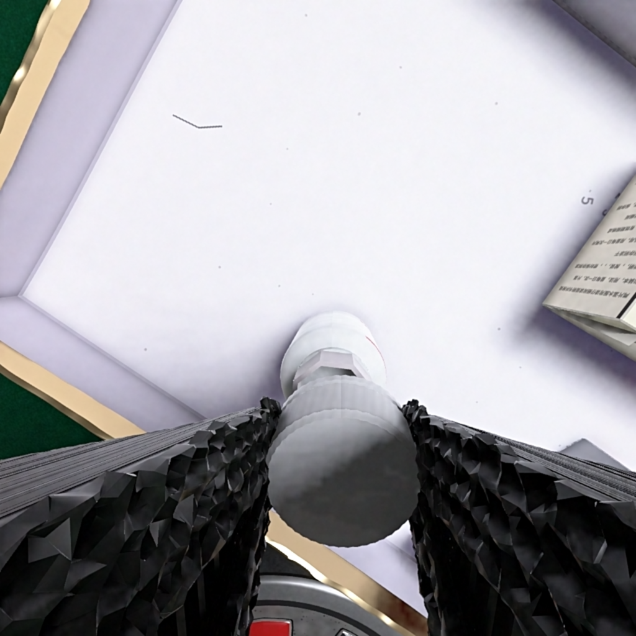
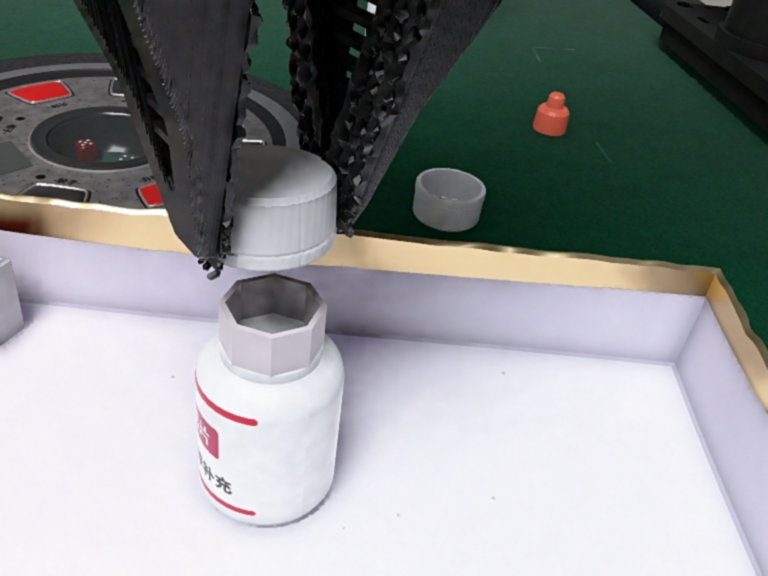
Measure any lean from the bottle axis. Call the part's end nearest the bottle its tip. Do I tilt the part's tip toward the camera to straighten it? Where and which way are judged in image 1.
No.
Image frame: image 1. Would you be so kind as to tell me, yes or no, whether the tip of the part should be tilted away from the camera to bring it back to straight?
Yes
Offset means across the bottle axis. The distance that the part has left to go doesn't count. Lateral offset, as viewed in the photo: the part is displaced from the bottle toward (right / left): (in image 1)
Right
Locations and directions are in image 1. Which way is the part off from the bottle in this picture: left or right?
right
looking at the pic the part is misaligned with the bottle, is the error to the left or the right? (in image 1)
to the right
